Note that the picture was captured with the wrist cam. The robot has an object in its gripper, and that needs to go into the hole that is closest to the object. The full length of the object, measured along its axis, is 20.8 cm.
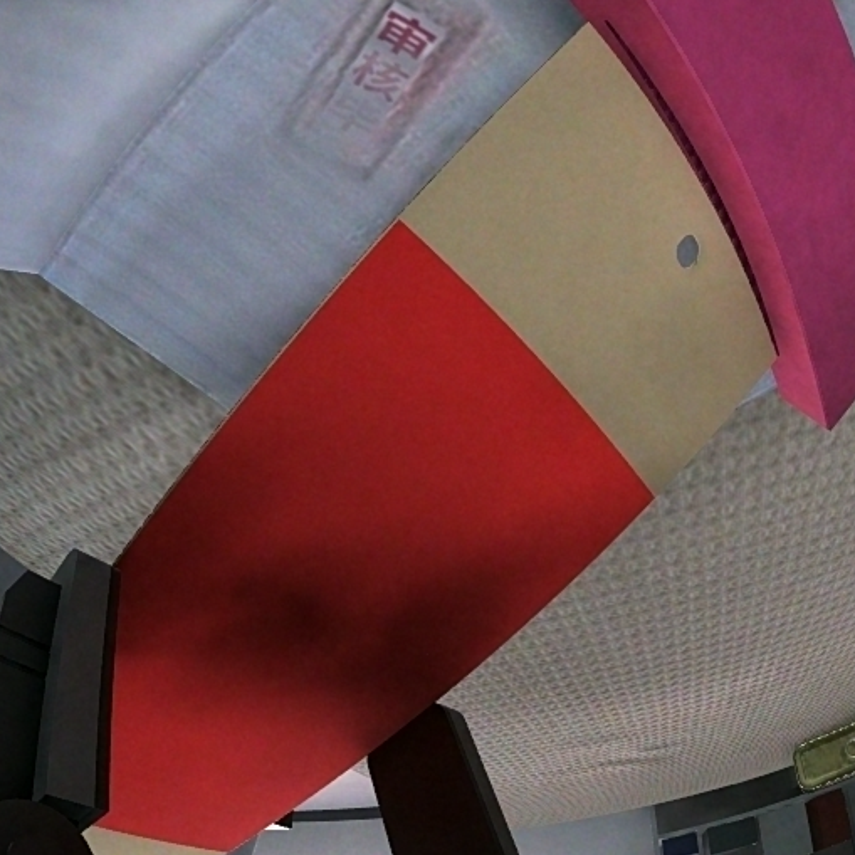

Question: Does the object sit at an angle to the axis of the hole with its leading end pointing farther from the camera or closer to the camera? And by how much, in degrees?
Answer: 0 degrees

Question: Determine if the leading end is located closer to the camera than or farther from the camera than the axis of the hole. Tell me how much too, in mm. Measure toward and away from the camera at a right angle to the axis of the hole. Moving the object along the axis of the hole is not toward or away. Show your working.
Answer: Leading end at [717, 216], hole at [724, 215]
Gap along the axis ≈ 2.7 mm
Pushed straight in, it lands at [726, 205]
Its miss has a component of 8.9 px closer to the camera
Scale that way ≈ 2.89 px/mm
Offset = 8.9 / 2.89 = 3.1 mm
=> 3.1 mm closer

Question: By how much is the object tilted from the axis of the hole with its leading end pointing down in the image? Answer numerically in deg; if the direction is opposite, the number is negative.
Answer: -1
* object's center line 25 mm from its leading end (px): [616, 331]
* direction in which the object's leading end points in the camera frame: [0.65, -0.71, -0.28]
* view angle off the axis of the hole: 62 degrees
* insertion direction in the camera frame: [0.67, -0.69, -0.28]
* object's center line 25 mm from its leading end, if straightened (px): [613, 328]
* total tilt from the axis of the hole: 1 degree
